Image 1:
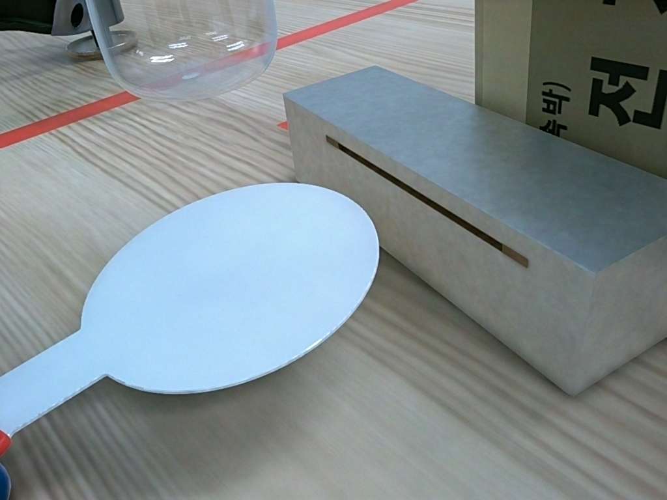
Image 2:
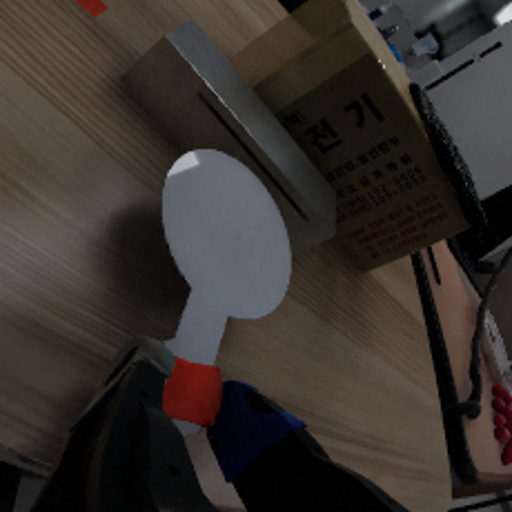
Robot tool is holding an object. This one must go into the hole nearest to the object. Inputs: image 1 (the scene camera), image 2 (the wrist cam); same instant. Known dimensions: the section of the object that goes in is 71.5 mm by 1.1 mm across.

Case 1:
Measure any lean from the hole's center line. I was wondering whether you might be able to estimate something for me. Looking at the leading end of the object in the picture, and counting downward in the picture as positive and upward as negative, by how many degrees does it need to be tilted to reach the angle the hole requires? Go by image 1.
+9°

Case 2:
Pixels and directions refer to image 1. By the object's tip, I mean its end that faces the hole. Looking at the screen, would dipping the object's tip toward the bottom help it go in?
Yes

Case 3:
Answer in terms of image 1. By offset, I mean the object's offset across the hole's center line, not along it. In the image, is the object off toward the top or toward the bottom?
Top

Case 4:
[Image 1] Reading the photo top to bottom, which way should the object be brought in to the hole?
Toward the bottom

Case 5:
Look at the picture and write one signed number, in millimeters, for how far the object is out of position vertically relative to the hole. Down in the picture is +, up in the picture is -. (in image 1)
-3 mm
